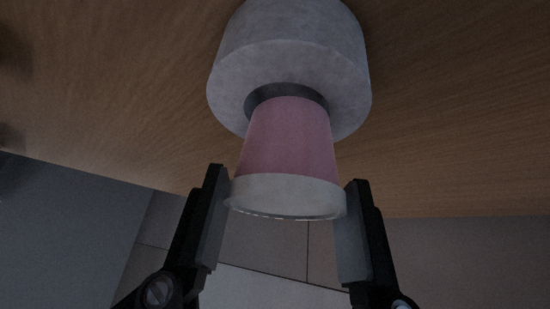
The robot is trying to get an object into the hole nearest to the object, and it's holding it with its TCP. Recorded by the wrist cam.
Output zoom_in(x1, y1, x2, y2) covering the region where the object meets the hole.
zoom_in(180, 50, 380, 250)
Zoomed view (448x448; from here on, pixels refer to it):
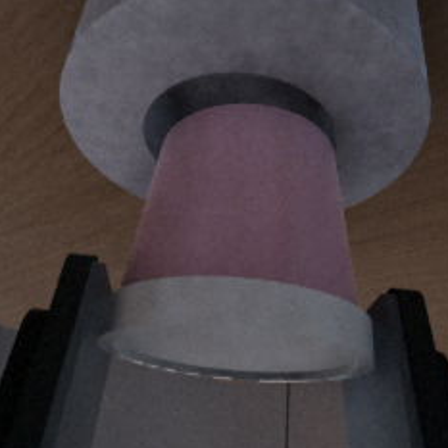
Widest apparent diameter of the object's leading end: 173 px
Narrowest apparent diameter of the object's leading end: 103 px
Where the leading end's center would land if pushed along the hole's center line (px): (247,148)
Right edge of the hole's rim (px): (334,153)

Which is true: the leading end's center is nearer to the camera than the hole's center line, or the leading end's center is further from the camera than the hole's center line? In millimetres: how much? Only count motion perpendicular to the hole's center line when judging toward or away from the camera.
Further, 0.9 mm
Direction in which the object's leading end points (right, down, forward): [0.09, -0.90, 0.44]
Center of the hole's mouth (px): (237,145)
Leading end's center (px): (246,163)
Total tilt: 0.8 degrees
